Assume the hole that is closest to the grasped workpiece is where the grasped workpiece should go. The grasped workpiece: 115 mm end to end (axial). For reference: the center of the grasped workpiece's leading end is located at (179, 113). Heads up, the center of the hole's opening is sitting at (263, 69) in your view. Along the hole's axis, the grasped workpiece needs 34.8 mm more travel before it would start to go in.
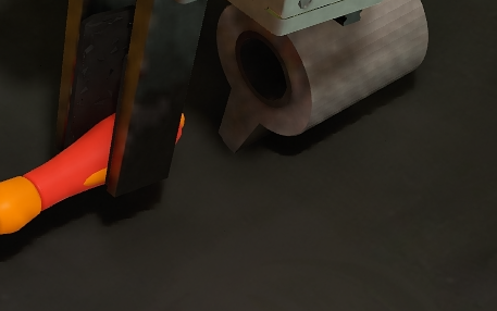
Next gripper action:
Move the grasped workpiece 4.2 mm toward the camera. Then slide it straight in.
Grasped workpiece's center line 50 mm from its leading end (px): (62, 177)
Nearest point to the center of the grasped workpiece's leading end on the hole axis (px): (185, 111)
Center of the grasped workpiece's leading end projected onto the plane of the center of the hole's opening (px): (257, 72)
